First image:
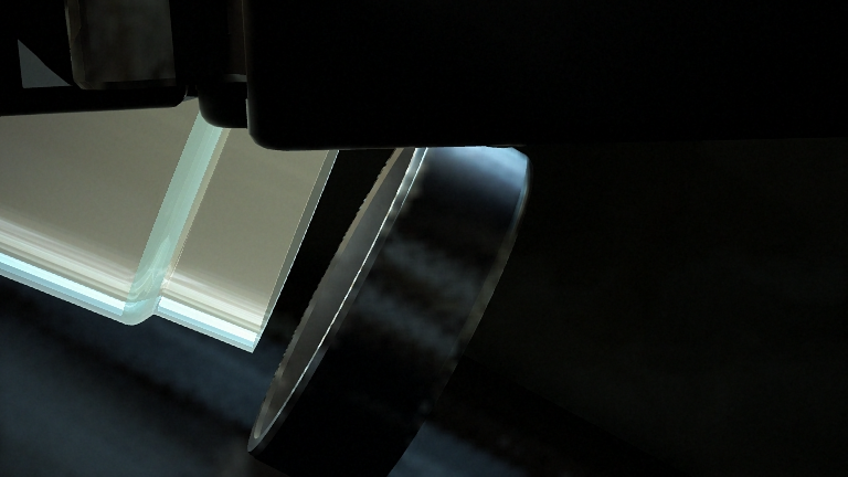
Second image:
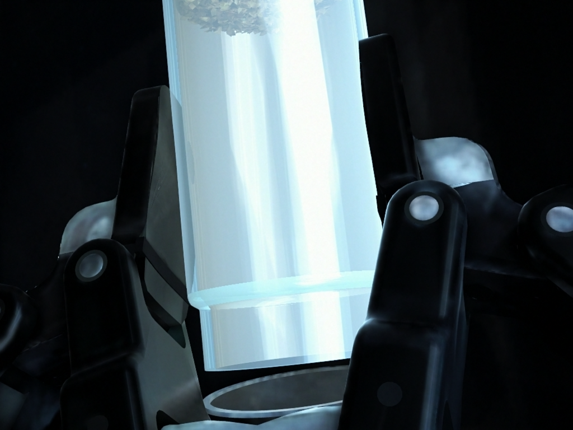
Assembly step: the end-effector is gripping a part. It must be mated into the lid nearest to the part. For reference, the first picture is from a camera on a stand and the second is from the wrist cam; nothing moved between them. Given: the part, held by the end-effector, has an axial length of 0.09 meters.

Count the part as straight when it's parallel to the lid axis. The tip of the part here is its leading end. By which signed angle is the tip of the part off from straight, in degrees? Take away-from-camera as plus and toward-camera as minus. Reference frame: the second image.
-6°

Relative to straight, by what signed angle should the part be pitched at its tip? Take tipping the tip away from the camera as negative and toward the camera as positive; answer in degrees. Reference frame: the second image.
-6°

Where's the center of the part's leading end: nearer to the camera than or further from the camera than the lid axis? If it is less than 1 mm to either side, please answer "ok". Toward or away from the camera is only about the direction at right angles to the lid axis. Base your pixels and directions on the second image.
nearer

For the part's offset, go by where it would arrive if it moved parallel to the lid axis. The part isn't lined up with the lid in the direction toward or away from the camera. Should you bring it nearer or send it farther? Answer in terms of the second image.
Farther

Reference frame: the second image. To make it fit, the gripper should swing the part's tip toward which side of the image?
Right

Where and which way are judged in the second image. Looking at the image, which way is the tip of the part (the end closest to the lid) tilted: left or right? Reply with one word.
left
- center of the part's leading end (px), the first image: [316, 194]
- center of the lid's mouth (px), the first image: [338, 278]
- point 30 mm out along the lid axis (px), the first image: [100, 152]
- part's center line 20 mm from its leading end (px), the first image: [150, 126]
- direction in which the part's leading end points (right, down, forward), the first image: [0.92, 0.38, 0.09]
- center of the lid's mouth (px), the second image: [306, 386]
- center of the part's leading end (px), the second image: [302, 359]
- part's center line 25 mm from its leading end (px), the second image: [287, 235]
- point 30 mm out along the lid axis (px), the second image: [285, 243]
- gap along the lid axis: 6.6 mm
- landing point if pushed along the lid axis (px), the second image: [307, 393]
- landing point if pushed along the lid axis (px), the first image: [368, 221]

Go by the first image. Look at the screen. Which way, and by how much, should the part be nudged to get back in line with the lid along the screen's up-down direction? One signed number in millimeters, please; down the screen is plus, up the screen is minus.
+7.2 mm

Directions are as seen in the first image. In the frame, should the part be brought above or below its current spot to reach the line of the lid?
Below
